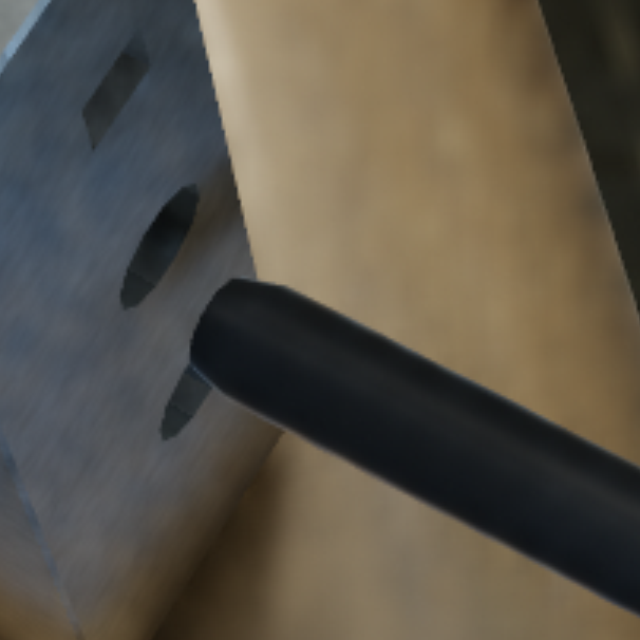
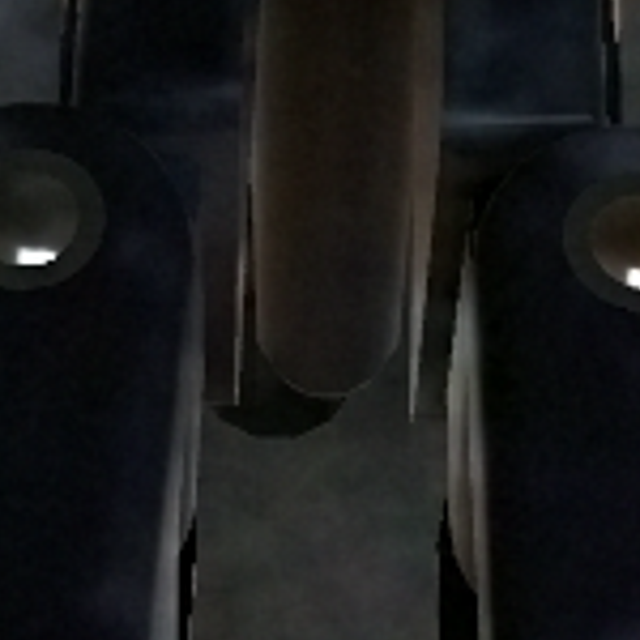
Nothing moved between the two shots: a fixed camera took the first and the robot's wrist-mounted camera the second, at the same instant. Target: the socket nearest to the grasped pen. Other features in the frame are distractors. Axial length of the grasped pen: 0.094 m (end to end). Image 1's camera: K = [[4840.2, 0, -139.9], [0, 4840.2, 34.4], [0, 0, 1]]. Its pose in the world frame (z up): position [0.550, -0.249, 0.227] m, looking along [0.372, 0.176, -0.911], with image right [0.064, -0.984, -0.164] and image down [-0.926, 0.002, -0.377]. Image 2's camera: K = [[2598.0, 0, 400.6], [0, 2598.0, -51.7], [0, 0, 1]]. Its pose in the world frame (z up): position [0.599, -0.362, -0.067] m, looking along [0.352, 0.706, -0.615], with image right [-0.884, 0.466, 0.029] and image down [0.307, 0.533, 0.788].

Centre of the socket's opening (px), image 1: [159, 246]
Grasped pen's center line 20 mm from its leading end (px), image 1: [415, 425]
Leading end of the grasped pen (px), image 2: [327, 344]
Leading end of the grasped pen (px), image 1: [218, 323]
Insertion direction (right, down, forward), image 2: [-0.04, 0.62, 0.79]
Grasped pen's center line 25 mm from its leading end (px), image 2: [331, 208]
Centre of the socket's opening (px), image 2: [275, 369]

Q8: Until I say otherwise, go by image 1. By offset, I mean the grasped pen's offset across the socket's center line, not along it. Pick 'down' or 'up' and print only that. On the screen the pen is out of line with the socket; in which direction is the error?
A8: down

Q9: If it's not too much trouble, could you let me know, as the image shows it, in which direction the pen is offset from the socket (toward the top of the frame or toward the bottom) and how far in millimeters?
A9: Toward the bottom of the frame, 3 mm
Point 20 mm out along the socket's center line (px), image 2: [277, 239]

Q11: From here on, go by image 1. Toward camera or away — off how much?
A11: 4 mm toward the camera.

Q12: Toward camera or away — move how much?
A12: 4 mm away from the camera.
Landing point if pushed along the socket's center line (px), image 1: [131, 273]

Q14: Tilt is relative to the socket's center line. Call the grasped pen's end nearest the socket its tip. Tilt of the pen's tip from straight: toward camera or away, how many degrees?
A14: Away, 7°

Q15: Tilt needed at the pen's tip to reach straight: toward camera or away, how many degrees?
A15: Toward, 7°
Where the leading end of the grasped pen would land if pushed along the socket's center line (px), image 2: [325, 399]
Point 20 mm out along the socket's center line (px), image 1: [354, 358]

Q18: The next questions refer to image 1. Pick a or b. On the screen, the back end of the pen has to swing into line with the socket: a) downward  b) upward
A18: a

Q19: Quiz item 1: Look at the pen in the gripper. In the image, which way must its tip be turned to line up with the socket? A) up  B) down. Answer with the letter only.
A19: A

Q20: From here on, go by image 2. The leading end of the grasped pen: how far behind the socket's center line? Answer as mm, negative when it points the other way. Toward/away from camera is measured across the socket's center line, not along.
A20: -3

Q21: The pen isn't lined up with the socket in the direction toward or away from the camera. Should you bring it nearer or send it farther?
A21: Farther

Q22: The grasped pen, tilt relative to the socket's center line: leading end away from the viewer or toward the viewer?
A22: Away

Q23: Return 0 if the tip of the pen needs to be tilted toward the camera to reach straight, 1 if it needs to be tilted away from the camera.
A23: 0
